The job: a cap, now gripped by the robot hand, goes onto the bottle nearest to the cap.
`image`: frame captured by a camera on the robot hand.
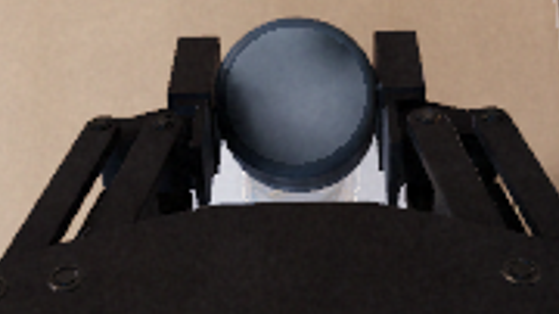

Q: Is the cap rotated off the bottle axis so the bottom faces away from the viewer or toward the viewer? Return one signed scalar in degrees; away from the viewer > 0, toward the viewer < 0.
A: 6.3

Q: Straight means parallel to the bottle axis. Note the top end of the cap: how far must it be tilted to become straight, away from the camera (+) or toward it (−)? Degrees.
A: 6.3°

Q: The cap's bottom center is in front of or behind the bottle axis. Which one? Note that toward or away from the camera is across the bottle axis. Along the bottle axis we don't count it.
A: In front

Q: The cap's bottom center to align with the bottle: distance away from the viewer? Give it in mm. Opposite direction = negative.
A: 7.6
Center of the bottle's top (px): (296, 162)
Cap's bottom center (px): (298, 115)
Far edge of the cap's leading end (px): (289, 41)
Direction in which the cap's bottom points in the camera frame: [0.07, 0.21, 0.98]
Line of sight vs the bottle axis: 16.3°
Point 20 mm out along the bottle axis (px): (292, 138)

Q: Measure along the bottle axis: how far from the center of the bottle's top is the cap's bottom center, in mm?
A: Unclear at this size: roughly 39 to 66 mm. A closer look would help.
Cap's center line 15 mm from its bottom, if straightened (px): (295, 89)
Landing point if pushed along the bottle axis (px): (307, 190)
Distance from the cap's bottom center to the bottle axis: 7.8 mm
